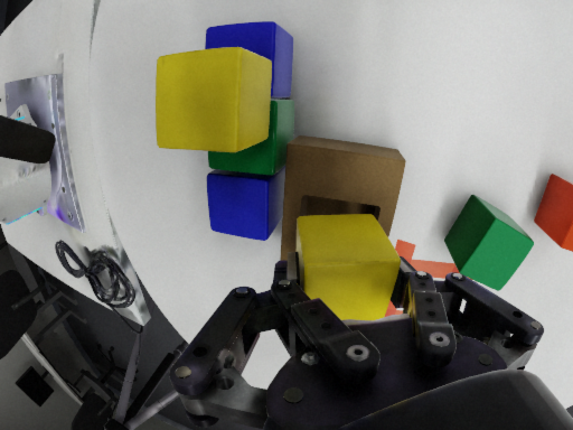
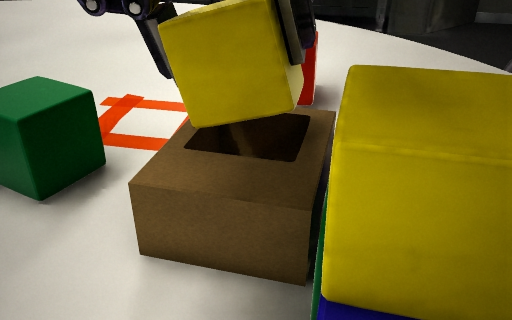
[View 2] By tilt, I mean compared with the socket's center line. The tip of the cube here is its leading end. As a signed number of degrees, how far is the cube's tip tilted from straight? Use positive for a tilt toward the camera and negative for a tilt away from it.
+6°
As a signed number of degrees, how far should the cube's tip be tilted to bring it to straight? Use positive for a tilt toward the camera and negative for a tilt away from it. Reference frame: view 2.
-6°
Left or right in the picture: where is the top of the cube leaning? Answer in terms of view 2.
Left
